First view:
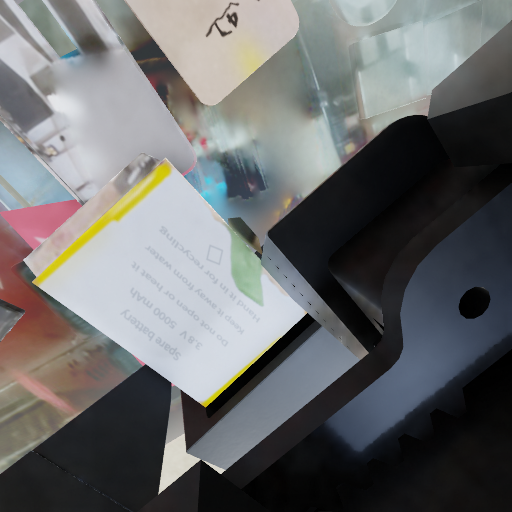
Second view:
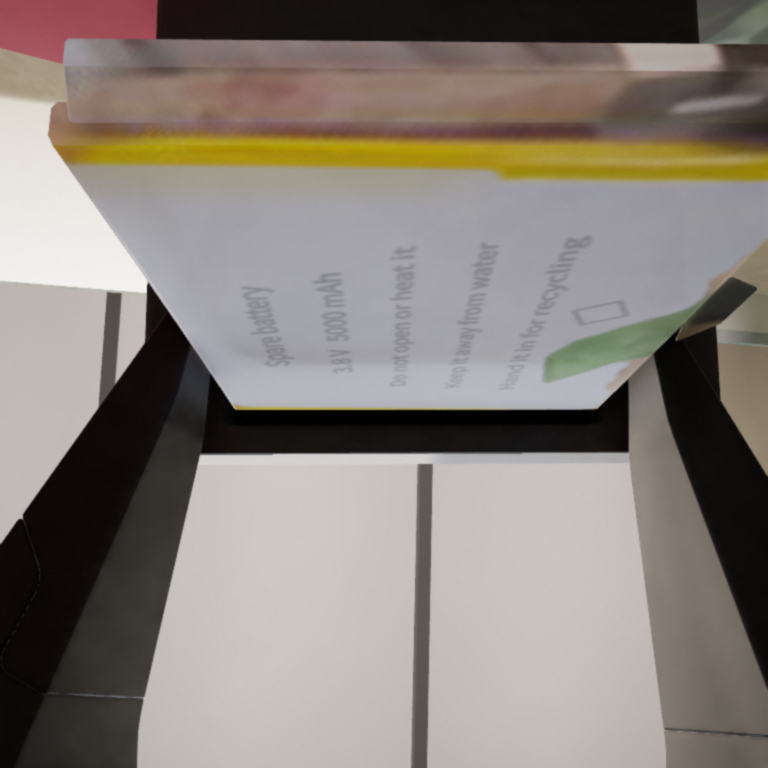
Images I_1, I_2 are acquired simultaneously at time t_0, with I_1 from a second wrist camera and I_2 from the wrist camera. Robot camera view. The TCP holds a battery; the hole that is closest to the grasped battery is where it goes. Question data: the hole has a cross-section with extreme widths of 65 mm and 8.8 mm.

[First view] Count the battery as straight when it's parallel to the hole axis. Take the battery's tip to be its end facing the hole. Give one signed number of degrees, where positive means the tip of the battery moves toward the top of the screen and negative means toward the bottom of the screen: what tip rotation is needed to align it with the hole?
3
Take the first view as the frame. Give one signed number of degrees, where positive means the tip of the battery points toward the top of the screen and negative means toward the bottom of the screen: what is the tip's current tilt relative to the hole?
-3
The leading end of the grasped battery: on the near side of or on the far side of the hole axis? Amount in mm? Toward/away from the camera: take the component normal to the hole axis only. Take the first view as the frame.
0.5 mm to the near side
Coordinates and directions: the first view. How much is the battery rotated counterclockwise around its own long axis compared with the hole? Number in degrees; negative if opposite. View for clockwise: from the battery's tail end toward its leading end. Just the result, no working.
0
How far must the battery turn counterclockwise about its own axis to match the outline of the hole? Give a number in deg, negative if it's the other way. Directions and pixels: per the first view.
0
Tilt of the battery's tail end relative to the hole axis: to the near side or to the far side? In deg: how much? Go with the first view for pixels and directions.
7° to the far side
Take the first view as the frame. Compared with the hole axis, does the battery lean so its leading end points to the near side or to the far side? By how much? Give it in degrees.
7° to the near side
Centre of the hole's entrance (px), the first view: (259, 361)
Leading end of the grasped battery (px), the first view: (256, 358)
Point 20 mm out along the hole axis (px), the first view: (230, 338)
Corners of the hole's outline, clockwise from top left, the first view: (204, 403), (309, 306), (318, 317), (207, 420)
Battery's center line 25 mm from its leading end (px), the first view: (217, 323)
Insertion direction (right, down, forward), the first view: [0.61, 0.64, 0.47]
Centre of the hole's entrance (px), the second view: (412, 399)
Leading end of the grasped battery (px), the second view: (415, 399)
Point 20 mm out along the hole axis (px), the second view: (415, 382)
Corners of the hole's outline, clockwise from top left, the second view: (222, 374), (603, 372), (605, 424), (221, 425)
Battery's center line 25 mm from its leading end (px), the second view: (421, 353)
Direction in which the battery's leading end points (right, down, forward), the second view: [0.00, 0.27, 0.96]
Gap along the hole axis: 3.0 mm
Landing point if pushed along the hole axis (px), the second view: (414, 401)
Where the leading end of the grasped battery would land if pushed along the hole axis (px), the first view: (260, 361)
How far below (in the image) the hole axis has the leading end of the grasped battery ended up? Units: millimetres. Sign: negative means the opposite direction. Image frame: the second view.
+0.4
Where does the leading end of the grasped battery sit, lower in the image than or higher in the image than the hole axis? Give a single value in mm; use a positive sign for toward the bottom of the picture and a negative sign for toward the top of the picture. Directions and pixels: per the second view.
+0.4
